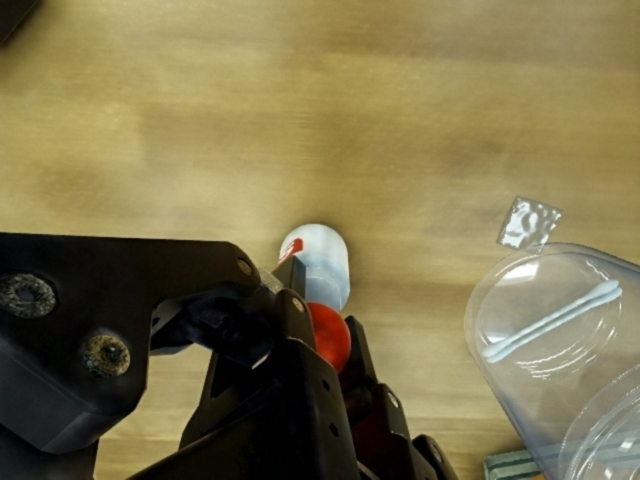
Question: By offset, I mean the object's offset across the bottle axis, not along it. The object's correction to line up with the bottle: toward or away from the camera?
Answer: Toward
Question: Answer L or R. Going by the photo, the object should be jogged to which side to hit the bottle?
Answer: R
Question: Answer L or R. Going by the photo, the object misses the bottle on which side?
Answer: L
